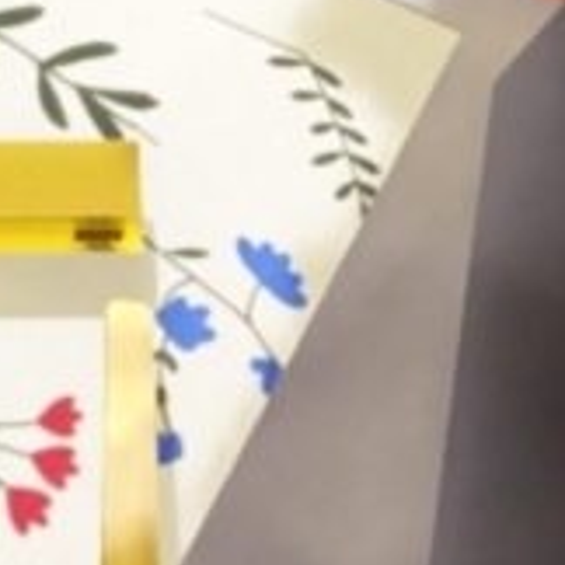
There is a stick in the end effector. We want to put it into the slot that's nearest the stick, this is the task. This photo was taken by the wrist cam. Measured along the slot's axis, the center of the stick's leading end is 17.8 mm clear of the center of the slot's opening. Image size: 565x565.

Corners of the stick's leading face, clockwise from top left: (107, 300), (150, 304), (148, 310), (106, 306)
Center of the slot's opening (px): (99, 235)
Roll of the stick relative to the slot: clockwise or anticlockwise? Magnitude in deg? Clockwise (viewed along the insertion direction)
Unclear from this view: probably between 21° clockwise and 11° anticlockwise. A closer look or another angle would help.
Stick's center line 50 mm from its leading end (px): (129, 547)
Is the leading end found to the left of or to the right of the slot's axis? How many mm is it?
Right, 6.0 mm
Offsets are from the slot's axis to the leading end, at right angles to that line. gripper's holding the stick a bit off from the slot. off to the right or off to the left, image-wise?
to the right
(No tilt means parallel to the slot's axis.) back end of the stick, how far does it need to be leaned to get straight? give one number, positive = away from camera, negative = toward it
+8°
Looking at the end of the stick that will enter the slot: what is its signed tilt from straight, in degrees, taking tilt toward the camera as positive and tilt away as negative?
-8°
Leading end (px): (128, 305)
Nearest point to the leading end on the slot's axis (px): (98, 306)
